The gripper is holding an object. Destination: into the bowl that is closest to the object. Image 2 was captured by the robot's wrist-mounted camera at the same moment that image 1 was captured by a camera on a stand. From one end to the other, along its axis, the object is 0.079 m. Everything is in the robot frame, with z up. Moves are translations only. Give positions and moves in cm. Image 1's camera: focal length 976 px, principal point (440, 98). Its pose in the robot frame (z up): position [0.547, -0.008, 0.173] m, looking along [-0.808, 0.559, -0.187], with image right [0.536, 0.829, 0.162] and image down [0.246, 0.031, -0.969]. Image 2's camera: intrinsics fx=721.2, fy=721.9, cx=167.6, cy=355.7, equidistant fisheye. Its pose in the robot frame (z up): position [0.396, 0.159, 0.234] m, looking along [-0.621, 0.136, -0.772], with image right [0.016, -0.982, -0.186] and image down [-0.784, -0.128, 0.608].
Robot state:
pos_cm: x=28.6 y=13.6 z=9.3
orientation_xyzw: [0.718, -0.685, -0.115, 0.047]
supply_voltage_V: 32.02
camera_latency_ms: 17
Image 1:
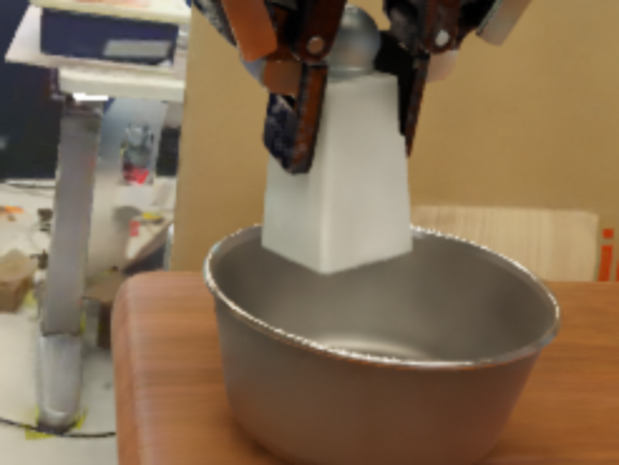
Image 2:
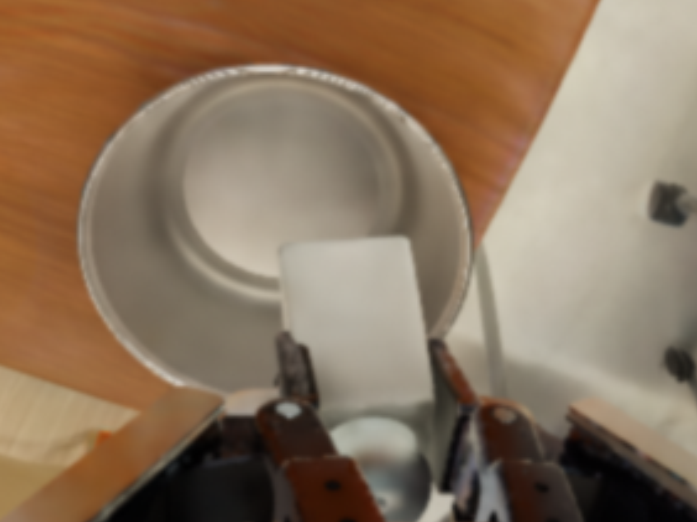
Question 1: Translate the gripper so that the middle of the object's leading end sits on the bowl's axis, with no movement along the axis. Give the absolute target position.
x=28.5 y=15.7 z=9.3
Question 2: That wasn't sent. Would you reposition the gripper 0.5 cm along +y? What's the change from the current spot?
x=0.0 y=0.5 z=0.0
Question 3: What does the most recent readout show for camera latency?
17 ms
